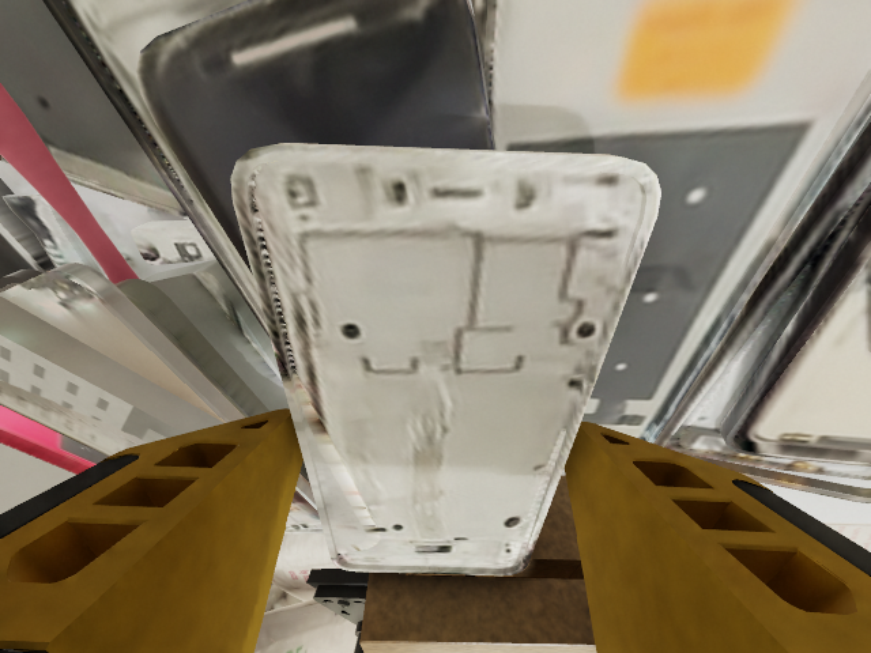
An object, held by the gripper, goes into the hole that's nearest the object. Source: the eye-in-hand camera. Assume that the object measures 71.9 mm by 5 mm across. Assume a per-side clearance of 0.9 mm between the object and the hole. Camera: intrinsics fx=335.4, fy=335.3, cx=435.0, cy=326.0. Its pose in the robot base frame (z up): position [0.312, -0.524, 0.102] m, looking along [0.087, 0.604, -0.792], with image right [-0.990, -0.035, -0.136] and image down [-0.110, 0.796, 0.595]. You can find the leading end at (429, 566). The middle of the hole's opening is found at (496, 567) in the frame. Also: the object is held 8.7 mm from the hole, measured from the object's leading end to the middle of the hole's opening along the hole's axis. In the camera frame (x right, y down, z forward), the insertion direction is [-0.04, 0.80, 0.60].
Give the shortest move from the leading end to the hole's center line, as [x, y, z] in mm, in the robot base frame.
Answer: [-27.2, 0.0, -6.3]
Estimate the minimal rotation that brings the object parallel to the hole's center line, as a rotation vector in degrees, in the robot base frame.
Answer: [-5, 0, -1]
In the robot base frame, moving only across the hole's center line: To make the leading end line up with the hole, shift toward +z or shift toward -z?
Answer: -z
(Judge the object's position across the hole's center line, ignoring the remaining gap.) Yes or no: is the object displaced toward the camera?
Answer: Yes
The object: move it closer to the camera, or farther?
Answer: Farther
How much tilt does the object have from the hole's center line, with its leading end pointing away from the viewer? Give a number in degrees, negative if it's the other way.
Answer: -5
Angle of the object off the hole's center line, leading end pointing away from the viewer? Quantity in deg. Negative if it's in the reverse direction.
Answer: -5
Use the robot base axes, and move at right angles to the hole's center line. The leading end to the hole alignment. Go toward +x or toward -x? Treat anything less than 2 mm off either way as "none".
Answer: -x
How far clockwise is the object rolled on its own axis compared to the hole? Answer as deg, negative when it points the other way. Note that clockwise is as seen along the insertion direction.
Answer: 0
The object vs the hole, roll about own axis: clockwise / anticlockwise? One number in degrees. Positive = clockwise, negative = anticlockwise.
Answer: 0
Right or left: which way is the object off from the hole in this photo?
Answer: It's off to the left.
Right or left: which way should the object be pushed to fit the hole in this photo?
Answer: It should be pushed to the right.
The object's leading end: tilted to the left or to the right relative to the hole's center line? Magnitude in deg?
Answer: right, 2 degrees
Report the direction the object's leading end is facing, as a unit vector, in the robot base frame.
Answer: [-0.02, 1.00, 0.09]
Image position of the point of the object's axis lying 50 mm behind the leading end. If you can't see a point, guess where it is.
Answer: (432, 489)
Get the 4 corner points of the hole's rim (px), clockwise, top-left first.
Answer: (407, 556), (583, 560), (588, 579), (406, 575)
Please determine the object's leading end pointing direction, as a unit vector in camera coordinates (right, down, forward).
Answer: [-0.03, 0.85, 0.53]
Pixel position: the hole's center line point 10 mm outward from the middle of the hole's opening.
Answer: (500, 558)
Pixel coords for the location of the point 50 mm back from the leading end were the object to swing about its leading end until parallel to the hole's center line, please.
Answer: (433, 504)
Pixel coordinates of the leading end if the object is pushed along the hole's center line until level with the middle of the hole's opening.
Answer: (428, 574)
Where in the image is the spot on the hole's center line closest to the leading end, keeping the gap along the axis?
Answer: (499, 559)
